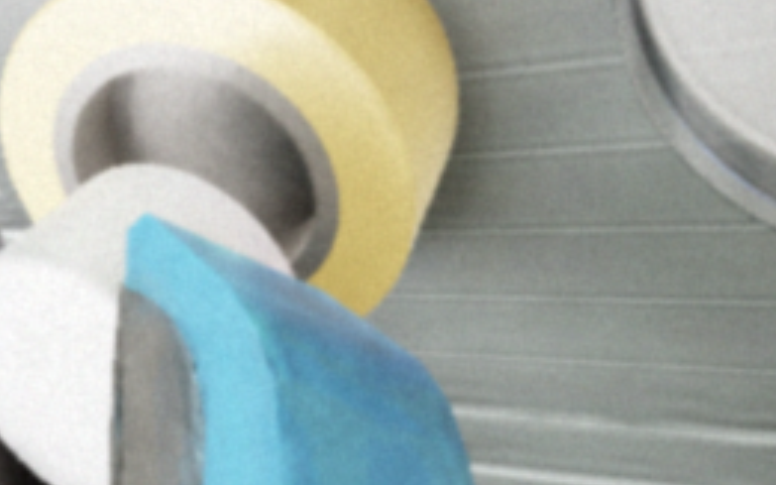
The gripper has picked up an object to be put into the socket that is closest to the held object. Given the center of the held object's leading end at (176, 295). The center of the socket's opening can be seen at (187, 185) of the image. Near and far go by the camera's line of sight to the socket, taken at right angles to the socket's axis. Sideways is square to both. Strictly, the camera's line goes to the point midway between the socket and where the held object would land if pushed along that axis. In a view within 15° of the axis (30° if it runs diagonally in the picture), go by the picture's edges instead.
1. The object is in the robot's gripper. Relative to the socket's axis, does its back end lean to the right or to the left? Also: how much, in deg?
11 degrees left
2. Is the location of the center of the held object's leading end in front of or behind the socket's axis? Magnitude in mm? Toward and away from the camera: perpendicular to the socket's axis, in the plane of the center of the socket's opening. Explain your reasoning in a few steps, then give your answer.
Leading end at (176, 295), socket at (187, 185)
Gap along the axis ≈ 26.1 mm
Pushed straight in, it lands at (242, 192)
Its miss has a component of 24.4 px toward the viewer
Scale that way ≈ 4.7 px/mm
Offset = 24.4 / 4.7 = 5.2 mm
So: 5.2 mm in front
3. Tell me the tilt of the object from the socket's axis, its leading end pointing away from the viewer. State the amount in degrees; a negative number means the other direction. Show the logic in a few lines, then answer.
If it were straight, the object would be seen about 48° from end-on
It's seen about 46° from end-on
Its back end leans 48 - 46 = 2° toward the viewer, so its leading end points away from the viewer
So: +2
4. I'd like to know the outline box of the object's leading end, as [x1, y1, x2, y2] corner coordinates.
[62, 162, 309, 414]
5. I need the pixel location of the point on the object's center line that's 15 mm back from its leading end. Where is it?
(115, 352)
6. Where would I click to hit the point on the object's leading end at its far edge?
(122, 368)
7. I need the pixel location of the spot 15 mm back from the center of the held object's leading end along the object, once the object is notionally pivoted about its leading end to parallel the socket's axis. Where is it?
(130, 368)
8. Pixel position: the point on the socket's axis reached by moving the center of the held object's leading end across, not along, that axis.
(116, 284)
